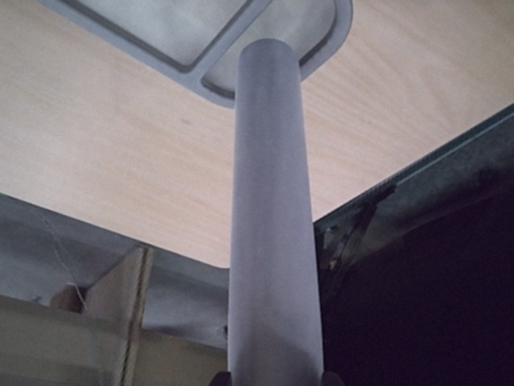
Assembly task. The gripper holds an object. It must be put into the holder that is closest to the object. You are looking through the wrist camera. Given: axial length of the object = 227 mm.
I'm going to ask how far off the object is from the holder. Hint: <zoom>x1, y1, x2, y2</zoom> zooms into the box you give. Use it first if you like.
<zoom>110, 0, 390, 280</zoom>
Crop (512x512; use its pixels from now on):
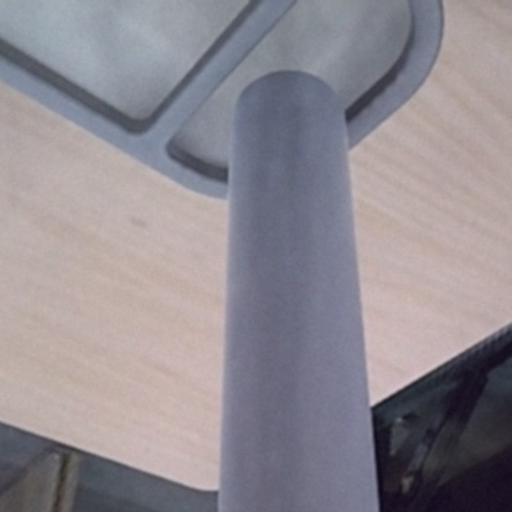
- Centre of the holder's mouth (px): (295, 95)
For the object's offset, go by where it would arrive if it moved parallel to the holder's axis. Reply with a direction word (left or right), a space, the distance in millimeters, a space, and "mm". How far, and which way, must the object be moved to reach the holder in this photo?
right 2 mm
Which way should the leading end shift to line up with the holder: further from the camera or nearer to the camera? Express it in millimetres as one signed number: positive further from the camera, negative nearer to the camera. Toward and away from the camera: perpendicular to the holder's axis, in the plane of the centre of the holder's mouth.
-2
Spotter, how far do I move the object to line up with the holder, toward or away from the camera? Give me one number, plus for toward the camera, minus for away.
+2 mm
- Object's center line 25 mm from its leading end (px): (290, 194)
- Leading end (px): (288, 114)
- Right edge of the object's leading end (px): (343, 113)
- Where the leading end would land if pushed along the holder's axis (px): (288, 103)
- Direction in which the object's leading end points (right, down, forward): [0.00, -0.80, 0.59]
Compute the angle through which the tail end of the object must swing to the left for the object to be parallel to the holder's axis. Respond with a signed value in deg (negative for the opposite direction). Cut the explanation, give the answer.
1.2
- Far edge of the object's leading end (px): (288, 158)
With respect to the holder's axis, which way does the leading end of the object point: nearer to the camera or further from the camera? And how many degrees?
0.9 deg further
